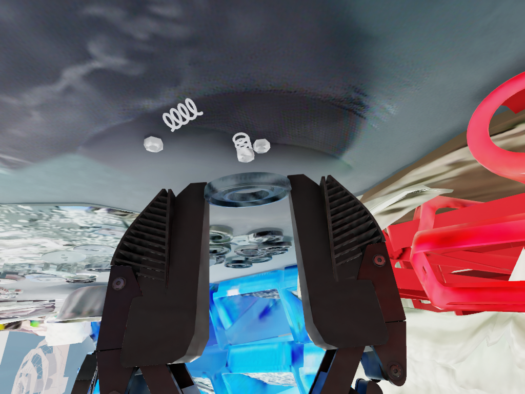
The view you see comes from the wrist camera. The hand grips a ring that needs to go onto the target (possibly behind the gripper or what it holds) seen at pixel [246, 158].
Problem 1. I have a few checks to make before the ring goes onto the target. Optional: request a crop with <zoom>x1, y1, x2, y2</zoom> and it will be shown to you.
<zoom>180, 120, 320, 260</zoom>
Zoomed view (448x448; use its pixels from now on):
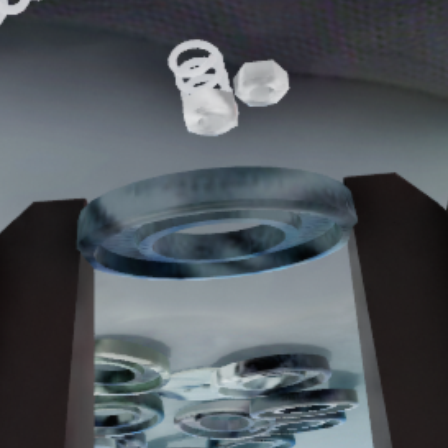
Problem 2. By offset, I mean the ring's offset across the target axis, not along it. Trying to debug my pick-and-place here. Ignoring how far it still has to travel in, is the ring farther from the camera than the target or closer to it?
Farther
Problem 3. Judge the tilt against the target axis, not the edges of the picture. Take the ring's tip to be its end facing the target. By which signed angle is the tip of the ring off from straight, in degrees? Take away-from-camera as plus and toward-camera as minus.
-9.9°
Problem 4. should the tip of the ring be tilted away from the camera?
yes
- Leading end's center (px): (216, 214)
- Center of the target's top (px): (212, 122)
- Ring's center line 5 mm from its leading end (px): (219, 242)
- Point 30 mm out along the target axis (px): (224, 277)
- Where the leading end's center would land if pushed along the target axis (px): (210, 130)
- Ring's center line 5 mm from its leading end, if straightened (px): (218, 241)
